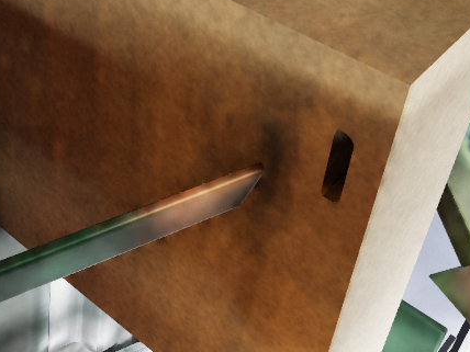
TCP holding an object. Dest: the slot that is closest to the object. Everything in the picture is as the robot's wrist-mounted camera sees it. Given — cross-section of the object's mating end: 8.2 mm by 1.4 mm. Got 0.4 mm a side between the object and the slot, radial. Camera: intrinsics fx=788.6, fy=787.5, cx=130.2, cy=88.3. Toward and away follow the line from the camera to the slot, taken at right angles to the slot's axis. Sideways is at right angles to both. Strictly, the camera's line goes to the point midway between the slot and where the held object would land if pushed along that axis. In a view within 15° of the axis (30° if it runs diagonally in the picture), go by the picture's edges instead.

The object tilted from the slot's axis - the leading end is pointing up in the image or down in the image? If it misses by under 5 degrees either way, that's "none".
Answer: Down
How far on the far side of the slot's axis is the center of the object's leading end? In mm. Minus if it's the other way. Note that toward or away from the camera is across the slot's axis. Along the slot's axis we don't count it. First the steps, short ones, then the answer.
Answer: Leading end at (253, 183), slot at (337, 167)
Gap along the axis ≈ 2.7 mm
Pushed straight in, it lands at (268, 169)
Its miss has a component of 50.2 px away from the camera
Scale that way ≈ 6.66 px/mm
Offset = 50.2 / 6.66 = 7.5 mm
=> 7.5
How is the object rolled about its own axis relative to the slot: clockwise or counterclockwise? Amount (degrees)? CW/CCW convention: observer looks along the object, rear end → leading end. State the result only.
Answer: Clockwise, 19 degrees
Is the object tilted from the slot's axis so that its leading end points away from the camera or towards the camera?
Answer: Towards
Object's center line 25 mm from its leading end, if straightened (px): (74, 342)
